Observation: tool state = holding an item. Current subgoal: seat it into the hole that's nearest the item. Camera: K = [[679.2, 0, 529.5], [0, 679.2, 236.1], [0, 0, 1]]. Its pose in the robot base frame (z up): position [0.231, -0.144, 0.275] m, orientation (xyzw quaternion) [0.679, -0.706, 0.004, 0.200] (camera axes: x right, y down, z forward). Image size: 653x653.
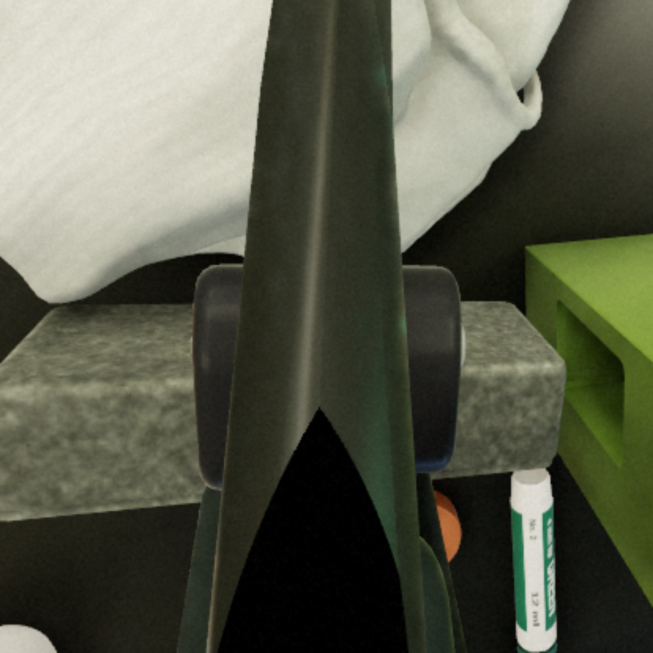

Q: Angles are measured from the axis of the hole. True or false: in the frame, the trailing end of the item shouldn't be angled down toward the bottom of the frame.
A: False

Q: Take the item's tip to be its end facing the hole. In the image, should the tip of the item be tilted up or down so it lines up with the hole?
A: up

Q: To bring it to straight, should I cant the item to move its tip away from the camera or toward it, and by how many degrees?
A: Tip toward the camera, 5.2°

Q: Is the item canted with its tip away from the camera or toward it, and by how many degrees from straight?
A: Tip away from the camera, 5.2°

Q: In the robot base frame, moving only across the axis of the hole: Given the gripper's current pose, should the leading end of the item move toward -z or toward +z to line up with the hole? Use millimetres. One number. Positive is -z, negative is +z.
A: -3.0

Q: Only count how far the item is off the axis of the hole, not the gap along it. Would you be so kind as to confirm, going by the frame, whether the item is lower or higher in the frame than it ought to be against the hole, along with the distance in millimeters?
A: Higher, 2.4 mm

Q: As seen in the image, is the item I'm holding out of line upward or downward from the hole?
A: upward

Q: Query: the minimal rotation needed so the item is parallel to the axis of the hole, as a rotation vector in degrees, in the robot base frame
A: [-2, 0, 7]

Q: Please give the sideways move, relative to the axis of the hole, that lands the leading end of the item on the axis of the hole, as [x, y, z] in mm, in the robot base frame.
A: [-1.0, 0.0, 3.0]

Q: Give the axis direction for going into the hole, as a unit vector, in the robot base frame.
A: [0.01, -1.00, 0.00]

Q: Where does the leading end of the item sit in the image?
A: [534, 375]

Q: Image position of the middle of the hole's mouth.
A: [586, 376]

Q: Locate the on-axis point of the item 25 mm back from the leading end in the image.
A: [452, 379]

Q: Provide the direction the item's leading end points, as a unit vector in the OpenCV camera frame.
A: [0.94, 0.02, 0.34]

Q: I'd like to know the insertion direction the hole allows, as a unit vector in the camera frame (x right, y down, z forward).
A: [0.96, -0.09, 0.27]

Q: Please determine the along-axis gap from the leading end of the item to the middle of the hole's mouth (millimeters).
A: 15.5 mm

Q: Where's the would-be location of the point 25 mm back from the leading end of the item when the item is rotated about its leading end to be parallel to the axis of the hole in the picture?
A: [451, 388]

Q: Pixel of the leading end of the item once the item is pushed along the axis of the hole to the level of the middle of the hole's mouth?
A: [582, 368]

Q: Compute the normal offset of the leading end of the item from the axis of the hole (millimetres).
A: 3.2 mm
